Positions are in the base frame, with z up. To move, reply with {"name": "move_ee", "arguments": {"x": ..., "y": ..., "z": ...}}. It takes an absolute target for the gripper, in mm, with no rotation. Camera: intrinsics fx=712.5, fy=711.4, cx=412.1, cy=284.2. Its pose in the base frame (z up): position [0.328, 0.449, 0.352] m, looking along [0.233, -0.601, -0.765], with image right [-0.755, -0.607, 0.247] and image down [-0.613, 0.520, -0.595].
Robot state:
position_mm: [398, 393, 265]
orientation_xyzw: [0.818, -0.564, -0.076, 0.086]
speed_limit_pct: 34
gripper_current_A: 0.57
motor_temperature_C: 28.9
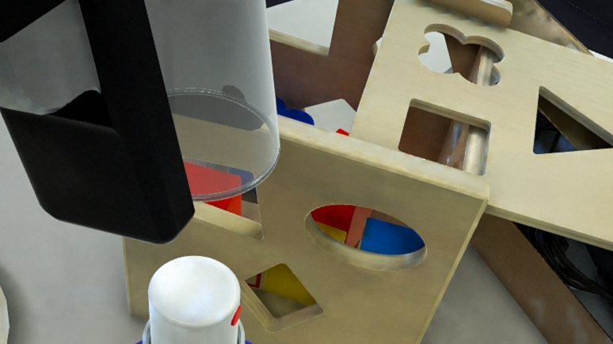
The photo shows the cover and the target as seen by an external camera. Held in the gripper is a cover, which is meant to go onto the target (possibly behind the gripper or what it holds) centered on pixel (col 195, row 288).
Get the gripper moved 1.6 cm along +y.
{"name": "move_ee", "arguments": {"x": 398, "y": 409, "z": 265}}
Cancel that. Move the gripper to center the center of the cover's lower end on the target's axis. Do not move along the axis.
{"name": "move_ee", "arguments": {"x": 398, "y": 393, "z": 265}}
